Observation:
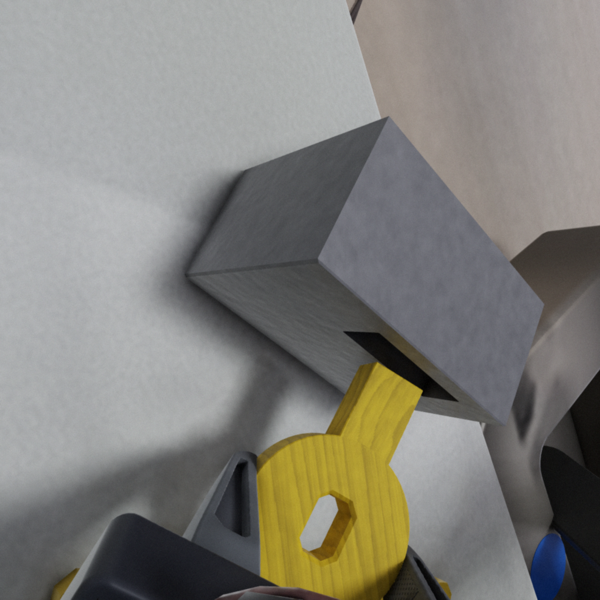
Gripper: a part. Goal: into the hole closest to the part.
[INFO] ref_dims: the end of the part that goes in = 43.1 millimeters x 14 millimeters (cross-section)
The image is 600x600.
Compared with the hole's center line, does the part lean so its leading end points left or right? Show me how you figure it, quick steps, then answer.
Leading end at (390, 377)
50 mm back along its center line: (319, 523)
If it were straight, that would be at (329, 528)
The difference has a component of 10.6 px left
At about 3.45 px/mm, that's 10.6 / 3.45 = 3.1 mm
Its tail end leans asin(3.1 / 50) = 4° that way, so its leading end points right
Answer: right
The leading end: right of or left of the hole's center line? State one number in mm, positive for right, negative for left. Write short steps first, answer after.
Leading end at (390, 377), hole at (402, 367)
Gap along the axis ≈ 3.6 mm
Pushed straight in, it lands at (394, 367)
Its miss has a component of 7.3 px left
Scale that way ≈ 3.15 px/mm
Offset = 7.3 / 3.15 = 2.3 mm
Answer: -2.3
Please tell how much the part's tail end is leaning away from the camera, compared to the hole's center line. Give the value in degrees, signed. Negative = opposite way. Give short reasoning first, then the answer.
If it were straight, the part would be seen about 73° from end-on
It's seen about 75° from end-on
Its tail end leans 75 - 73 = 2° away from the camera, so its leading end points toward the camera
Answer: 2
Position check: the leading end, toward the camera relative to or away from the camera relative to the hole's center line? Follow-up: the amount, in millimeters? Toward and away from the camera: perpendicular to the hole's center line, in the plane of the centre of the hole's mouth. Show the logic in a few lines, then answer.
Leading end at (390, 377), hole at (402, 367)
Gap along the axis ≈ 3.6 mm
Pushed straight in, it lands at (394, 367)
Its miss has a component of 3.0 px away from the camera
Scale that way ≈ 0.95 px/mm
Offset = 3.0 / 0.95 = 3.2 mm
Answer: away, 3.2 mm
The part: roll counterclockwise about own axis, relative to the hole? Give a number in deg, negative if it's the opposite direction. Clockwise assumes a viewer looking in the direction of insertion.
24
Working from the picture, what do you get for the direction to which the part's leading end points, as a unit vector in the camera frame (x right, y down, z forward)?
[0.47, -0.83, 0.30]
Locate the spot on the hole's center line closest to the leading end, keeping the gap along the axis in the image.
(398, 377)
